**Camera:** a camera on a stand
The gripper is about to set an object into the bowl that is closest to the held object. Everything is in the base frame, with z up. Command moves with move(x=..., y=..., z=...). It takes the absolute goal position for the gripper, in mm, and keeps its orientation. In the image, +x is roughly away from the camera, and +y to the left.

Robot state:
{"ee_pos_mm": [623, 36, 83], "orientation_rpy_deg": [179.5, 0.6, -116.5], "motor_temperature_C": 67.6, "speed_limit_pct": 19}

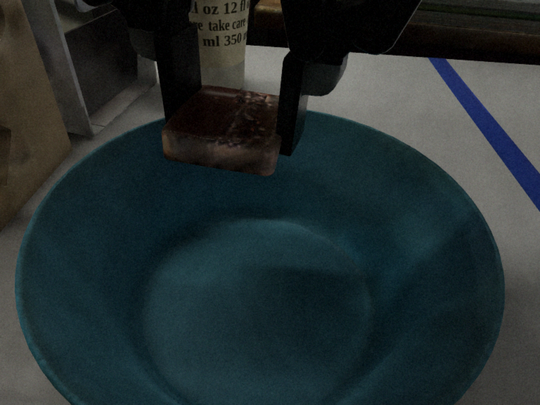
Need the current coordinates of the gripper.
[623, 36, 83]

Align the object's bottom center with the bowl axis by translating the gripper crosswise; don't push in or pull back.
move(x=594, y=24, z=83)

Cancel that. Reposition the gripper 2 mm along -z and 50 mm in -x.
move(x=573, y=36, z=81)
